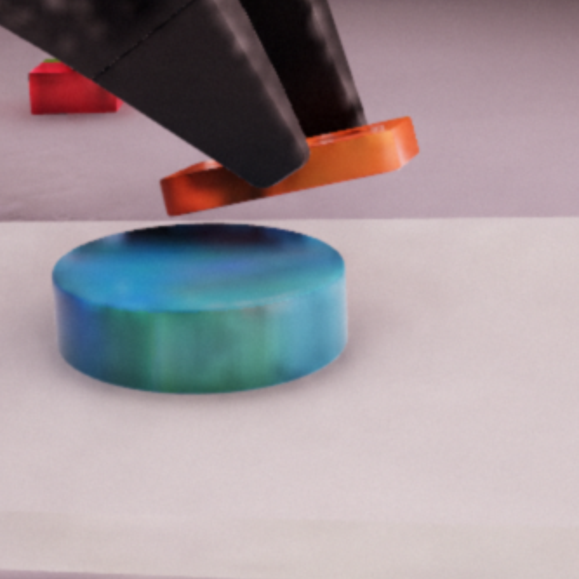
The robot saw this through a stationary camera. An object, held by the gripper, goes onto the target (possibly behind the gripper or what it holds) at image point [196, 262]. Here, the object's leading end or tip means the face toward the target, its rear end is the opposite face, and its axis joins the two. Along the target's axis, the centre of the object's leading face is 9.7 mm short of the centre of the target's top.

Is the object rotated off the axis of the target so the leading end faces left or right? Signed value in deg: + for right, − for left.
12
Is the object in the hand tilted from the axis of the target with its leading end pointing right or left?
right
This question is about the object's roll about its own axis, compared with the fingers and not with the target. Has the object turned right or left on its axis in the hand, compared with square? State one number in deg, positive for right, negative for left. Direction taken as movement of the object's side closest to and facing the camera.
9
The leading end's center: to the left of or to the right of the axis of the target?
right
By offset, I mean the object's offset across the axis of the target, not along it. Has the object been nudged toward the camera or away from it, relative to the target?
Away from it
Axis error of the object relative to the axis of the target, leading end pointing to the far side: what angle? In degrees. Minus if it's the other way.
-9
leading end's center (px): (294,184)
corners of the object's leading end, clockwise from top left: (164,219), (204,197), (422,151), (400,170)
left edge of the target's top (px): (51,265)
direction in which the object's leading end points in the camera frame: [0.24, 0.97, -0.04]
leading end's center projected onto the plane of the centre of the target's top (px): (296,235)
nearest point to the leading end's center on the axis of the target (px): (193,209)
